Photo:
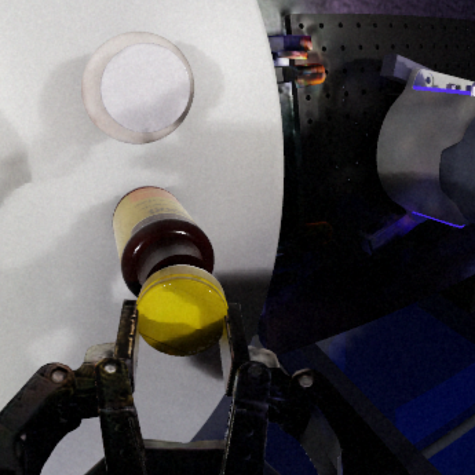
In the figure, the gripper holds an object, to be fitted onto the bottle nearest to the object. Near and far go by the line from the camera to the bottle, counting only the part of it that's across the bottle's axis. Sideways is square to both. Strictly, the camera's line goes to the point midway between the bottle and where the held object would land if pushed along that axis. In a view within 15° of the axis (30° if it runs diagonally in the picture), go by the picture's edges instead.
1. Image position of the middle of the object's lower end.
(182,304)
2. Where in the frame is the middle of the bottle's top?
(179,286)
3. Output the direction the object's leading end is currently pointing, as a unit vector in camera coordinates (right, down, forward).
[0.03, -0.23, 0.97]
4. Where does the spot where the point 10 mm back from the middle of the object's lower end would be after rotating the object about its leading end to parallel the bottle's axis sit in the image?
(187,314)
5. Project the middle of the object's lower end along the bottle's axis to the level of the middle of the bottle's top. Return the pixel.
(178,296)
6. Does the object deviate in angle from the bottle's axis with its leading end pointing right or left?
right
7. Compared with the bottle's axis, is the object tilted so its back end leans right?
no
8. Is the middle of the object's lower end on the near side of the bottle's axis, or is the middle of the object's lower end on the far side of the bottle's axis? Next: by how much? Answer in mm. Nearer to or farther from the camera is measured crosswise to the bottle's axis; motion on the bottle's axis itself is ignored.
5.0 mm to the far side
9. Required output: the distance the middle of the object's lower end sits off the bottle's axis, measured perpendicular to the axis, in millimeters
5.5
